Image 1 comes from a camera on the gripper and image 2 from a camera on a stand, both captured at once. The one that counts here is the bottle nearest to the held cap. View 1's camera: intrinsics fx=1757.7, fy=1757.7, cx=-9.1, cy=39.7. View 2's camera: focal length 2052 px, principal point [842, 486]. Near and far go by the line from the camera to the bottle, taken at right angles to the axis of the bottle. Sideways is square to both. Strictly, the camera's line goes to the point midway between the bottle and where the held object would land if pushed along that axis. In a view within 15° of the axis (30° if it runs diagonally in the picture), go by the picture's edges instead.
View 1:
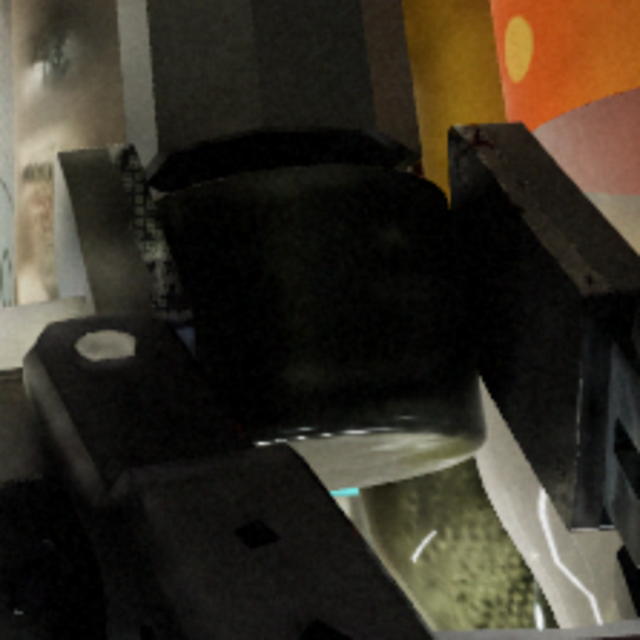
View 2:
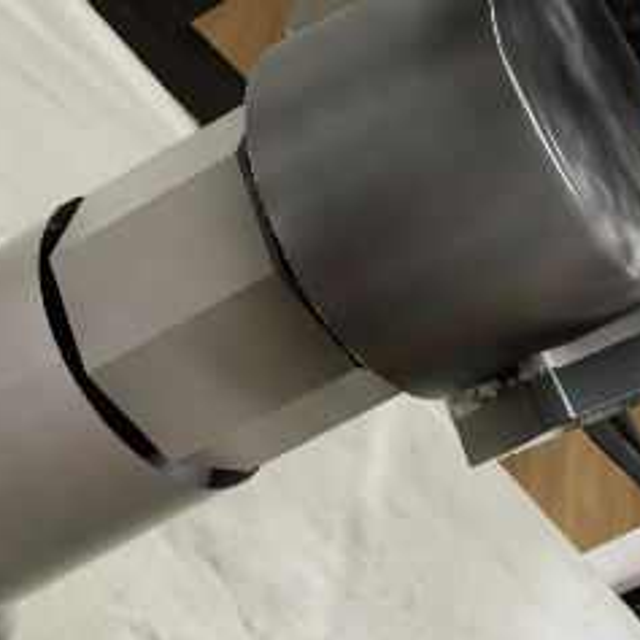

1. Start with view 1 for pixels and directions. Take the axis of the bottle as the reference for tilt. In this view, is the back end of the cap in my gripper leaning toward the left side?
No

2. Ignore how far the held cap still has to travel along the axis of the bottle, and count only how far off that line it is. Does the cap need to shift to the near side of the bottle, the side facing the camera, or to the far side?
near
